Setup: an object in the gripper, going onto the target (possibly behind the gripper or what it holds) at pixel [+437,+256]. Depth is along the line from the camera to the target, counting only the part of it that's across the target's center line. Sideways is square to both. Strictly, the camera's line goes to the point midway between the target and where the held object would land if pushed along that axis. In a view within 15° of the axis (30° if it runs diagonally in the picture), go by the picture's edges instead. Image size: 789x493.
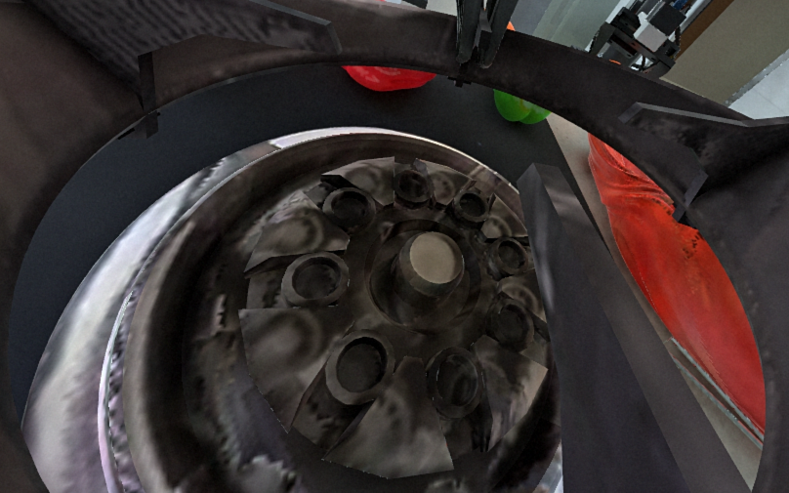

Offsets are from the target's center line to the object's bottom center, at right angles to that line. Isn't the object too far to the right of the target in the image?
No
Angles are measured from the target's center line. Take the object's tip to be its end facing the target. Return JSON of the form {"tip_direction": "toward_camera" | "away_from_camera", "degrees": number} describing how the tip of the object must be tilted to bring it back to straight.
{"tip_direction": "away_from_camera", "degrees": 4}
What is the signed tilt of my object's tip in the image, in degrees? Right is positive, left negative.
12°
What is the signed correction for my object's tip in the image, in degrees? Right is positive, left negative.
-12°
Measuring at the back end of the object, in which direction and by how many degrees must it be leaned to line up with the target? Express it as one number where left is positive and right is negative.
-12°
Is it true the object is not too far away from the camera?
No
